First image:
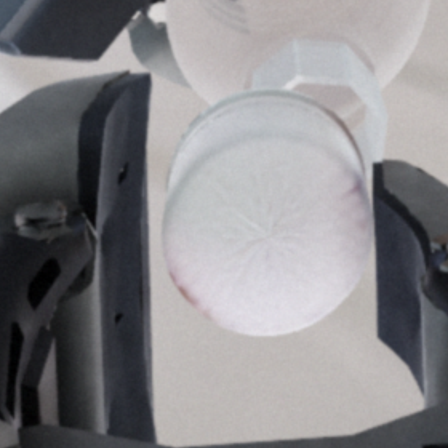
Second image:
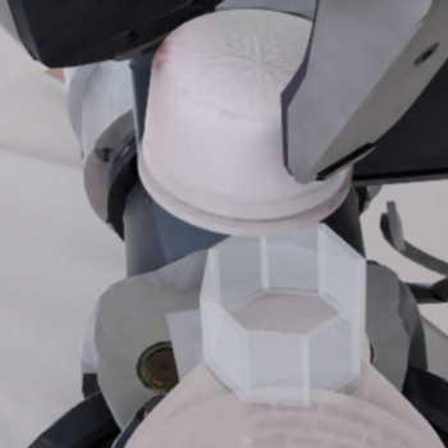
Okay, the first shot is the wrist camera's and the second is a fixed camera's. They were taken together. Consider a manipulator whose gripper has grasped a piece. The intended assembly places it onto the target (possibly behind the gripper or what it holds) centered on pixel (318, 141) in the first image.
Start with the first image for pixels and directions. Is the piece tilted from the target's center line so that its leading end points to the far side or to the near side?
Far side
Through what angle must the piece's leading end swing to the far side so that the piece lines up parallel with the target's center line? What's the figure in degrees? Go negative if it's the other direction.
-8
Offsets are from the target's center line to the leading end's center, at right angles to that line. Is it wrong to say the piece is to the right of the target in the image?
Yes
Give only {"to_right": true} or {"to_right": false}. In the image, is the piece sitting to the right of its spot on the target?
{"to_right": false}
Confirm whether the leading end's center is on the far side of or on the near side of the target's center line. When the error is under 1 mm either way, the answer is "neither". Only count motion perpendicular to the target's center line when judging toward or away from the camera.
Near side
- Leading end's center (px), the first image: (266, 184)
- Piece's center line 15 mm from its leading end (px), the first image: (267, 226)
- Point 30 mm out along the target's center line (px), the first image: (331, 240)
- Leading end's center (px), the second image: (245, 166)
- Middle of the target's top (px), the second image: (282, 278)
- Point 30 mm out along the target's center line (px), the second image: (279, 140)
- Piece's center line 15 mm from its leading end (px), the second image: (252, 89)
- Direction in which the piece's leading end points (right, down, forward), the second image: [-0.08, 0.76, 0.64]
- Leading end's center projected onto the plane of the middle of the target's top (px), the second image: (247, 241)
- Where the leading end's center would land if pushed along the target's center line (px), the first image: (265, 134)
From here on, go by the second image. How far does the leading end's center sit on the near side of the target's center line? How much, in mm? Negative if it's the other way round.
-8.4
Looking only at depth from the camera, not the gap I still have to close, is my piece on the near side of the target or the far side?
It's on the far side.
